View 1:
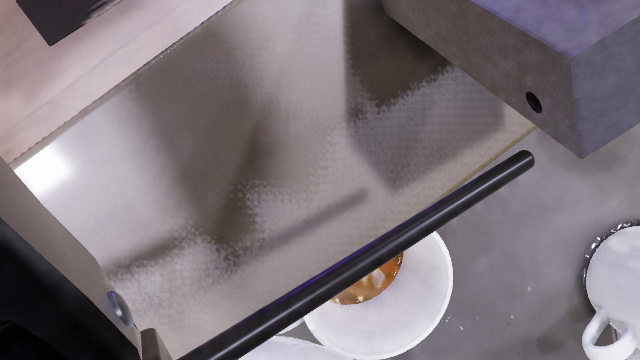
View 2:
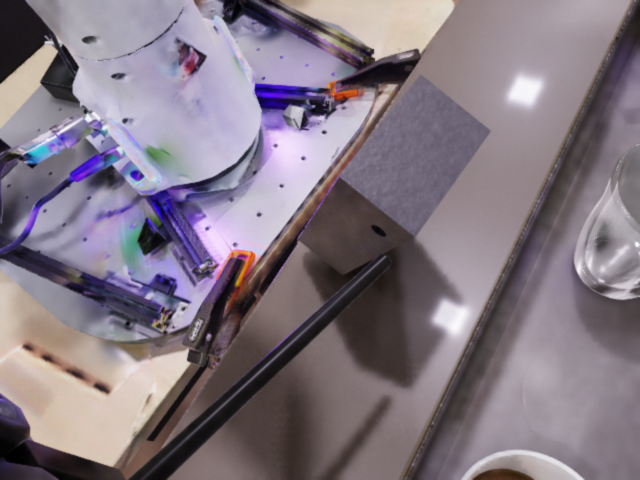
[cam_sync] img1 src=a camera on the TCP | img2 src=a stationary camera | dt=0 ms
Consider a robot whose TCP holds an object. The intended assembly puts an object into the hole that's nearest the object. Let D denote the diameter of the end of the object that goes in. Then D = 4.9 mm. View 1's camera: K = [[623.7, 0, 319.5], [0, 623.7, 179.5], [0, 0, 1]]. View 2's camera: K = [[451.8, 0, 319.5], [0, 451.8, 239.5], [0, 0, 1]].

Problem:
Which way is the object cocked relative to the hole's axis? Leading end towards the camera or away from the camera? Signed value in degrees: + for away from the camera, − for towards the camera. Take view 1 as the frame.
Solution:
15

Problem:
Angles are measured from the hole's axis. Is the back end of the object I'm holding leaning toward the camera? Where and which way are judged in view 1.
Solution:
Yes.

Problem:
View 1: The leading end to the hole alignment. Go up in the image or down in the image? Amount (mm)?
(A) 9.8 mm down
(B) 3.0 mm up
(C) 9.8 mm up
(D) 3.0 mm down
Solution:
C

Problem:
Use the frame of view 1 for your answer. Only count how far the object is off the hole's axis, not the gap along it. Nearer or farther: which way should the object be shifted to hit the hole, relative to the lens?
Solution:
Farther

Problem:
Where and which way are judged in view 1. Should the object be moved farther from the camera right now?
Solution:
Yes
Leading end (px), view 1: (529, 157)
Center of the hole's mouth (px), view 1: (533, 102)
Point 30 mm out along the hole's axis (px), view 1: (421, 171)
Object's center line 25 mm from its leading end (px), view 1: (442, 211)
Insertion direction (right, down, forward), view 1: [0.85, -0.52, 0.06]
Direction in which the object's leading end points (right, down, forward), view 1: [0.82, -0.46, 0.32]
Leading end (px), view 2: (386, 258)
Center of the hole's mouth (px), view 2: (378, 230)
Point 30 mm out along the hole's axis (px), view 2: (321, 306)
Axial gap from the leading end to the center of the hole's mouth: 8.1 mm
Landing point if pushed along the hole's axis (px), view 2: (401, 237)
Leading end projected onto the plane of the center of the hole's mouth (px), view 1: (559, 138)
